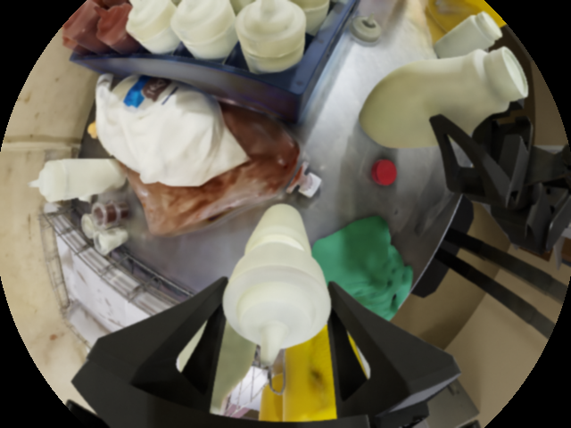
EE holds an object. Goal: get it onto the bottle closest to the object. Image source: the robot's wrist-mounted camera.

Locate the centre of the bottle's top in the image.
(276, 272)
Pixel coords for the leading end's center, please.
(278, 287)
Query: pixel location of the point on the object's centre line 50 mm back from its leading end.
(273, 355)
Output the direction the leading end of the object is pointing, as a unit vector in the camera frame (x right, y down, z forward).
[0.00, -0.20, 0.98]
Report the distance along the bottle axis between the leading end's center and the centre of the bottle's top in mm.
32 mm
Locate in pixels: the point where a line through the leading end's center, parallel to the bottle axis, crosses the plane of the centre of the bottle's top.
(280, 264)
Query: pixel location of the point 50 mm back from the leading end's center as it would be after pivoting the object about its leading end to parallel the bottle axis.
(272, 354)
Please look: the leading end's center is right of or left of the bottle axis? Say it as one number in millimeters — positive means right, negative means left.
2
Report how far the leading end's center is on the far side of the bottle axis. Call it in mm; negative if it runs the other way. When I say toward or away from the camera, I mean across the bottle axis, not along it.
-7
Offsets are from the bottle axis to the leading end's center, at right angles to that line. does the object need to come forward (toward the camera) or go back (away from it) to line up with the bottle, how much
back, 7 mm
